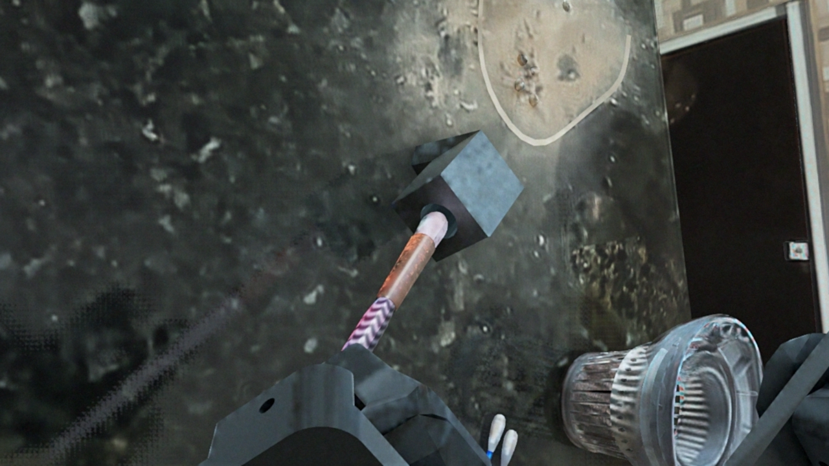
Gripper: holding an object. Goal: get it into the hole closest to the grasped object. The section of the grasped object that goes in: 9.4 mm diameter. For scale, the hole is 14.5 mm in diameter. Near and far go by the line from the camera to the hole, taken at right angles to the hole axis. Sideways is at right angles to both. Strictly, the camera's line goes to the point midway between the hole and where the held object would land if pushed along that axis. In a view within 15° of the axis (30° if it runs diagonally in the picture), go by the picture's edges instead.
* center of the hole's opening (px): (438, 221)
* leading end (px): (440, 216)
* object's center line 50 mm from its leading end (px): (381, 312)
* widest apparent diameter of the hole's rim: 41 px
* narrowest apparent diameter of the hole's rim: 30 px

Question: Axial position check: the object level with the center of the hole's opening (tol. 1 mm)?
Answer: yes
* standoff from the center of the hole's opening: 1 mm
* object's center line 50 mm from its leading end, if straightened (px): (369, 300)
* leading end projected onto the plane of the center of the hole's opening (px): (441, 215)

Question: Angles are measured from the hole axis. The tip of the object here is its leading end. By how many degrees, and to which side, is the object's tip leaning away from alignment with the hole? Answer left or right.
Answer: 6 degrees, left

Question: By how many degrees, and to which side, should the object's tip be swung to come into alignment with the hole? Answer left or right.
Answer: 6 degrees, right

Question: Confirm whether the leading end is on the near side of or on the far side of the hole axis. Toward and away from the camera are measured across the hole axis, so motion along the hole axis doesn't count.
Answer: near side

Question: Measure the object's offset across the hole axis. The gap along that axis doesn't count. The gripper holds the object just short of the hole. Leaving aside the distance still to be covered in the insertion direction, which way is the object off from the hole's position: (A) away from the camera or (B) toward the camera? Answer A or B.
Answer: B

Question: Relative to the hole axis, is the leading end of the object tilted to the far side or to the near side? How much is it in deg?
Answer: near side, 1°
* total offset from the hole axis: 3 mm
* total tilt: 6°
